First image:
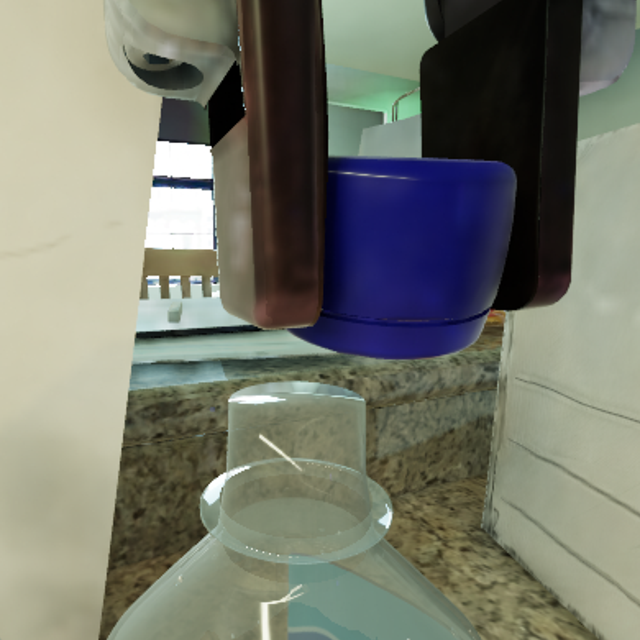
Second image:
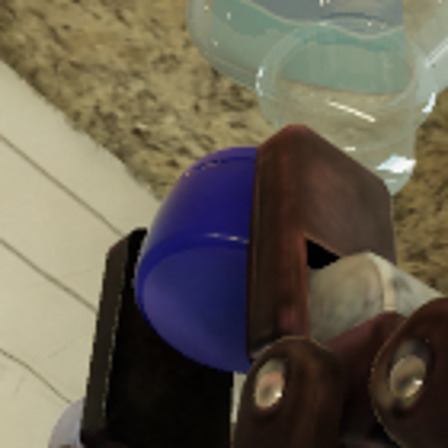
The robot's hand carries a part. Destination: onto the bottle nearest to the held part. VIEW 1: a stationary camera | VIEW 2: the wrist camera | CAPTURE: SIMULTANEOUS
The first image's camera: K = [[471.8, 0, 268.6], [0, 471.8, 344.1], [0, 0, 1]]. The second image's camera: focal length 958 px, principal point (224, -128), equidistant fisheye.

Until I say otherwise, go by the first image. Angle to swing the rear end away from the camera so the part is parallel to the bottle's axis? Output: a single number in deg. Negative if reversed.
11.4
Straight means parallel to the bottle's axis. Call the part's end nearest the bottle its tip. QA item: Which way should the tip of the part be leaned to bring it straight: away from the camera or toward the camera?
The tip should be leaned 11.4° toward the camera.
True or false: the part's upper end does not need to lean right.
true
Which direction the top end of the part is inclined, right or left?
It is inclined to the right.
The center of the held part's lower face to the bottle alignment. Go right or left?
Left
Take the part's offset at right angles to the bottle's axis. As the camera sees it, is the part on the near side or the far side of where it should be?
the near side
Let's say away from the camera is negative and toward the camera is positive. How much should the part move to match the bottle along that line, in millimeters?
-8 mm
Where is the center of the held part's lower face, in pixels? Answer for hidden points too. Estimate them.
(373, 320)
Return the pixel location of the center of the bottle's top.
(296, 398)
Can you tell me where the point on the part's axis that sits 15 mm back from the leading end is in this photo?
(386, 213)
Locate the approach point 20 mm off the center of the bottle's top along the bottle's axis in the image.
(298, 278)
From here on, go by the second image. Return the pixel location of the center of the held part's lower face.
(261, 215)
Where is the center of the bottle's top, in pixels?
(346, 164)
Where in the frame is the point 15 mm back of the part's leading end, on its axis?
(241, 281)
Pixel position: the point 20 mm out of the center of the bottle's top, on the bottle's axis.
(346, 258)
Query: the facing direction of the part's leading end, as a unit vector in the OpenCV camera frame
[0.22, -0.34, 0.91]
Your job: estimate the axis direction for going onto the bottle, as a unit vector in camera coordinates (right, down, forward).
[0.09, -0.50, 0.86]
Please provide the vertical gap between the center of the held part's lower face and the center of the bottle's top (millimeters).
14
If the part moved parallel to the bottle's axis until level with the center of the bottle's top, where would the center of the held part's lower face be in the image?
(266, 149)
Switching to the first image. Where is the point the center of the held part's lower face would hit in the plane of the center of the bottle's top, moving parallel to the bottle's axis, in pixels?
(369, 416)
